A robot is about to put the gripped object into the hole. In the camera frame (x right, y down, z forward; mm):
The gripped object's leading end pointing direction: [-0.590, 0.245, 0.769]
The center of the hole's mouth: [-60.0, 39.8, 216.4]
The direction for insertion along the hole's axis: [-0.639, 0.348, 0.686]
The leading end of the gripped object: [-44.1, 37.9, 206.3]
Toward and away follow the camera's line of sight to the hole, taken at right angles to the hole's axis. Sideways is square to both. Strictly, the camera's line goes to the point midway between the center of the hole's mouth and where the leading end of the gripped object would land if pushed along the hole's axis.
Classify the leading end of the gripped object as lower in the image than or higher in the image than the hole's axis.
Lower

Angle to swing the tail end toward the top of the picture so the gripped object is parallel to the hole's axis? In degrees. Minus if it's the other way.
4.4

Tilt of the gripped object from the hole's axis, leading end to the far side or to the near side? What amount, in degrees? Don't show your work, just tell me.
Far side, 6.8 degrees

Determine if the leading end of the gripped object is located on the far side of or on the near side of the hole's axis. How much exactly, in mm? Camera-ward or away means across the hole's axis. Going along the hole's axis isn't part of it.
Far side, 3.3 mm
